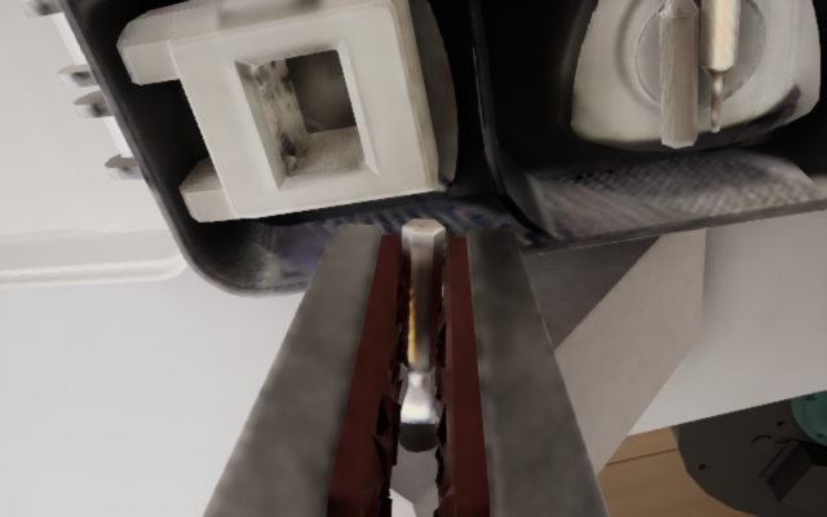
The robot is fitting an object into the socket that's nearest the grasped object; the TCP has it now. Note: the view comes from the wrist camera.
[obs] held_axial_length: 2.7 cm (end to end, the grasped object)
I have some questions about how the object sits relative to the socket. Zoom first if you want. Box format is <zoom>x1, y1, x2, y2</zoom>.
<zoom>220, 190, 530, 500</zoom>
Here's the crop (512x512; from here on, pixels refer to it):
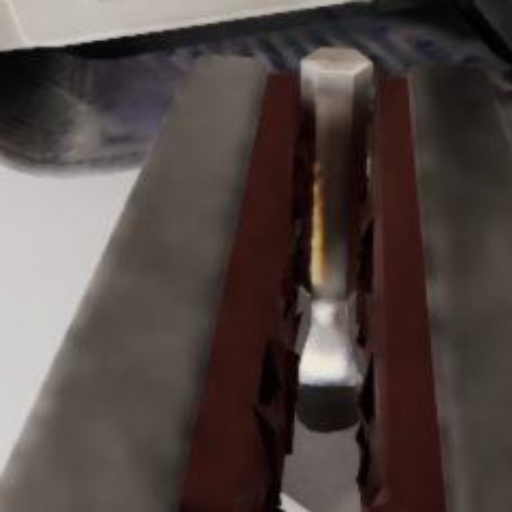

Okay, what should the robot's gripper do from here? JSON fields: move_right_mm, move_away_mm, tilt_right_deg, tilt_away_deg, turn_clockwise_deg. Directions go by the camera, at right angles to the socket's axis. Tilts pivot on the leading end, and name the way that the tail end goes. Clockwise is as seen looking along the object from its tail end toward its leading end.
{"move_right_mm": 0.0, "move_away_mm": -0.1, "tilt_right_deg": -13, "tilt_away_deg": -3, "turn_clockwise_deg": 0}

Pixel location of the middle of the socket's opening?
(332, 399)

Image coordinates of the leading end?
(327, 382)

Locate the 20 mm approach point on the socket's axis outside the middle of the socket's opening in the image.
(275, 199)

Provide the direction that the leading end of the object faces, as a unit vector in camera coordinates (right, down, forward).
[-0.02, 0.88, 0.47]

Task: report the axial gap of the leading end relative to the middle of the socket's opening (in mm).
1.8

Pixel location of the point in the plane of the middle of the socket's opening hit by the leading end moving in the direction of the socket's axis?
(332, 398)
